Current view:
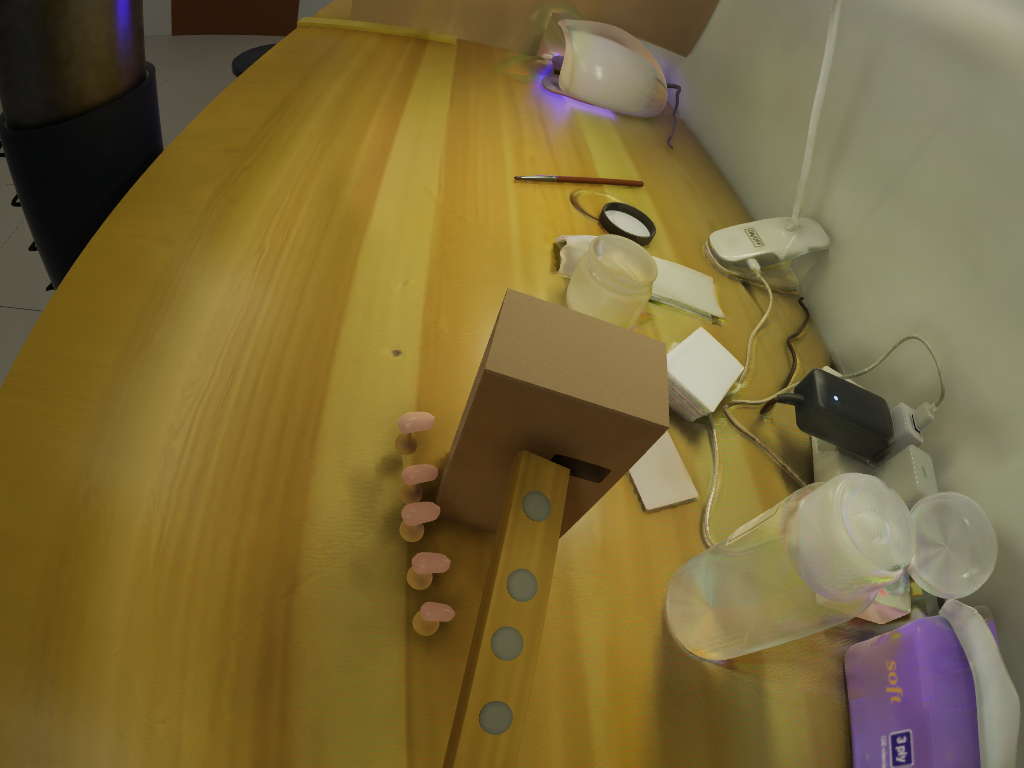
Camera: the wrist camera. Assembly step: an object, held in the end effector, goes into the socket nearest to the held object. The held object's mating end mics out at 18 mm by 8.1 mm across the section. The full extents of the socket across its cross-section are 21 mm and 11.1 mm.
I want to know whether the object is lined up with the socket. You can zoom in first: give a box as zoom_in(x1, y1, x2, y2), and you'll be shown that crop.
zoom_in(330, 350, 700, 720)
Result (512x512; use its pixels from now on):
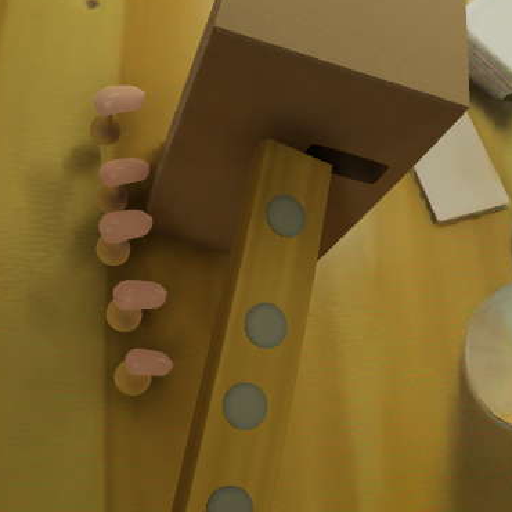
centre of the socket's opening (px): (343, 164)
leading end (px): (293, 156)
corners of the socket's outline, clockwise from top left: (312, 142), (391, 165), (373, 185), (297, 163)
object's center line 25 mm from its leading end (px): (274, 254)
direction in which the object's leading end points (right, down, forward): [0.19, -0.79, 0.58]
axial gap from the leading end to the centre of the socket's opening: 5.2 mm
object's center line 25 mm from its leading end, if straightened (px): (277, 252)
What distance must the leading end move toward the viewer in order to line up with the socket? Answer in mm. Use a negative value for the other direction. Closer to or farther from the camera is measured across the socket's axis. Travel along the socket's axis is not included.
-9.4
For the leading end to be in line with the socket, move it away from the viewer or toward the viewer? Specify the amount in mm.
away, 9.4 mm
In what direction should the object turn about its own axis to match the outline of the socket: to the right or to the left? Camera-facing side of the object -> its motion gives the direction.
left
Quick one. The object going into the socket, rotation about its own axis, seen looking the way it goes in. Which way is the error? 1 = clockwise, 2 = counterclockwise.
1
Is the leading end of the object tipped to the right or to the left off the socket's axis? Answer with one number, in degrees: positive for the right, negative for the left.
+1
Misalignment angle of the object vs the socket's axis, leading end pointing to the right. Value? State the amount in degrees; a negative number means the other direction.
+1
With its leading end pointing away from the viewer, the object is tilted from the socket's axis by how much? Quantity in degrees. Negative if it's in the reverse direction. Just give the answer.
-4
